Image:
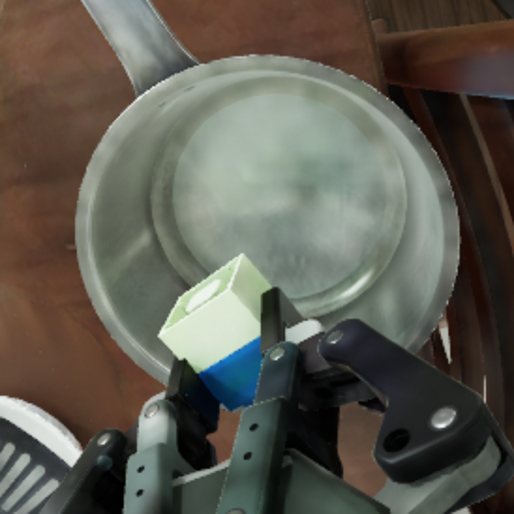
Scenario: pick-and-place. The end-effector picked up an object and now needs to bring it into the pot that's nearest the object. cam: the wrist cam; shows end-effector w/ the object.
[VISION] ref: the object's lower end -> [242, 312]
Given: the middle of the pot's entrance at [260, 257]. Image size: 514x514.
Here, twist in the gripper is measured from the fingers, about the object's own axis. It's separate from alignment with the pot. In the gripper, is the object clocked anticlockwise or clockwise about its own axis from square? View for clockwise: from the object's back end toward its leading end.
anticlockwise
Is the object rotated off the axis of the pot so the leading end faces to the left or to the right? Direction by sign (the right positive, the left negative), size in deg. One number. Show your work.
Leading end at [242, 312]
30 mm back along its center line: [230, 352]
If it were straight, that would be at [229, 351]
The difference has a component of 1.3 px to the right
At about 3.0 px/mm, that's 1.3 / 3.0 = 0.4 mm
Its back end leans asin(0.4 / 30) = 1° that way, so its leading end points to the left
So: -1
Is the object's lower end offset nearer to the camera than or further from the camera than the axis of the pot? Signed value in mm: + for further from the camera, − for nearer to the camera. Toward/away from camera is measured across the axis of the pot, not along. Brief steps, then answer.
Leading end at [242, 312], pot at [260, 257]
Gap along the axis ≈ 9.7 mm
Pushed straight in, it lands at [246, 301]
Its miss has a component of 46.5 px further from the camera
Scale that way ≈ 2.29 px/mm
Offset = 46.5 / 2.29 = 20.3 mm
So: 20.3
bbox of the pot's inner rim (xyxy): [82, 64, 451, 410]
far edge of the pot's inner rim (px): [213, 401]
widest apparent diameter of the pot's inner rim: 370 px
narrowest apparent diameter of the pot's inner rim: 343 px
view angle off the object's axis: 28 degrees
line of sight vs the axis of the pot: 23 degrees
